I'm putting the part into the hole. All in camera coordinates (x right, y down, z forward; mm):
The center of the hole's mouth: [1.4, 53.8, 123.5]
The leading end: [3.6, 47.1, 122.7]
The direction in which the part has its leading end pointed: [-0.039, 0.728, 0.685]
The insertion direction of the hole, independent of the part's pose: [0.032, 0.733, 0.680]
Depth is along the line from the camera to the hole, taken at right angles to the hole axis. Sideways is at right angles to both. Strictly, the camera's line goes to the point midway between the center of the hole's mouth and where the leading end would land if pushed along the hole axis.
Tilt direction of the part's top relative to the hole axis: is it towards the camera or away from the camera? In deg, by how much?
towards, 1°

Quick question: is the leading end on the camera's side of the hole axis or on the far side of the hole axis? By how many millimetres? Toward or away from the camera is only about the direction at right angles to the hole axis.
far side, 3.9 mm

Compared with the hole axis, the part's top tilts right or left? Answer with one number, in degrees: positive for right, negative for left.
4

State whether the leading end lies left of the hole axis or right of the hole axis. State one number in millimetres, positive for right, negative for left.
2.5
